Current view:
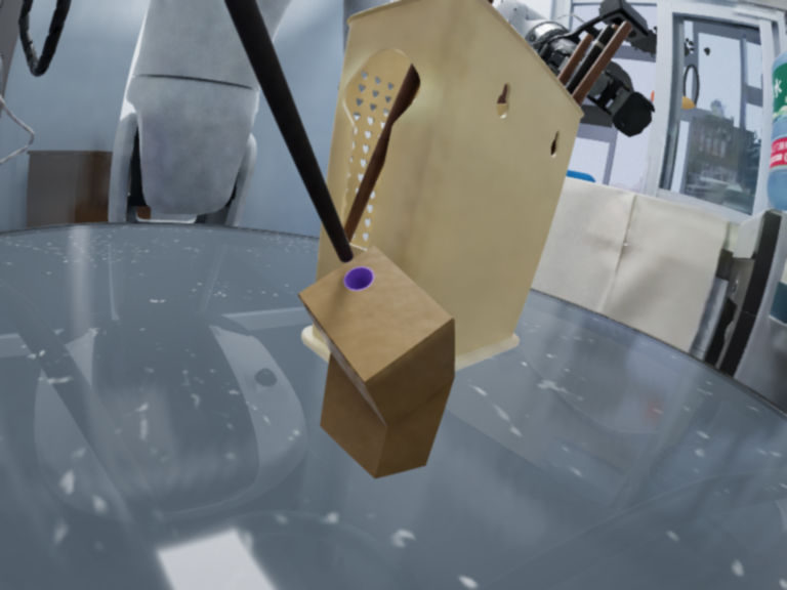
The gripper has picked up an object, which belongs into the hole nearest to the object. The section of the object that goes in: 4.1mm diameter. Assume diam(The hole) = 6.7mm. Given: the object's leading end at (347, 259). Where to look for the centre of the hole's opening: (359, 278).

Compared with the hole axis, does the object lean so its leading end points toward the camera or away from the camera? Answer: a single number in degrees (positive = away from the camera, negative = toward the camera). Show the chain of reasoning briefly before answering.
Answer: If it were straight, the object would be seen about 46° from end-on
It's seen about 53° from end-on
Its tail end leans 53 - 46 = 7° away from the camera, so its leading end points toward the camera
=> -7
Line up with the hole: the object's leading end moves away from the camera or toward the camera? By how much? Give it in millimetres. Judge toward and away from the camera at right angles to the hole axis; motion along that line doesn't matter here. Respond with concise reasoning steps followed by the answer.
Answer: Leading end at (347, 259), hole at (359, 278)
Gap along the axis ≈ 2.7 mm
Pushed straight in, it lands at (350, 266)
Its miss has a component of 14.0 px away from the camera
Scale that way ≈ 3.0 px/mm
Offset = 14.0 / 3.0 = 4.7 mm
=> Toward, 4.7 mm
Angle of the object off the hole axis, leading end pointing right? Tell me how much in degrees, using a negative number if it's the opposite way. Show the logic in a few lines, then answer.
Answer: Leading end at (347, 259)
50 mm back along its center line: (262, 57)
If it were straight, that would be at (281, 54)
The difference has a component of 19.6 px left
At about 5.9 px/mm, that's 19.6 / 5.9 = 3.3 mm
Its tail end leans asin(3.3 / 50) = 4° that way, so its leading end points right
=> 4
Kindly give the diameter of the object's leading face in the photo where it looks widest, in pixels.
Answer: 15 px
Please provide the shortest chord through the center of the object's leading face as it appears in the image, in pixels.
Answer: 9 px
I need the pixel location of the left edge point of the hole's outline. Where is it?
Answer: (345, 282)
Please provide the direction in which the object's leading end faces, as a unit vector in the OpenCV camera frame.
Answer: [0.24, 0.67, 0.70]
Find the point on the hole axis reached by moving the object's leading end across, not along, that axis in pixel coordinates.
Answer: (356, 270)
